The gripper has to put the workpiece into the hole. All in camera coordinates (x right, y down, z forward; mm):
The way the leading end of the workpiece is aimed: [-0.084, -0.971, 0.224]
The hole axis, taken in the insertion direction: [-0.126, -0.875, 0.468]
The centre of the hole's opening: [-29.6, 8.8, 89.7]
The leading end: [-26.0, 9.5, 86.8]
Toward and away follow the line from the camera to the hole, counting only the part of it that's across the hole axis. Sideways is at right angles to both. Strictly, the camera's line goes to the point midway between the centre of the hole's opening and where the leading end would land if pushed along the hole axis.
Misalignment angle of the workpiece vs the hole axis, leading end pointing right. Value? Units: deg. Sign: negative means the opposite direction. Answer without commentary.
-2
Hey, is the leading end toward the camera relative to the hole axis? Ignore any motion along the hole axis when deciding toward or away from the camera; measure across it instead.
yes
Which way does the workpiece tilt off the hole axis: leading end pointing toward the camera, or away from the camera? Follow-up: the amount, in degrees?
15° toward
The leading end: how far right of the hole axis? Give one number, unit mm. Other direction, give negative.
3
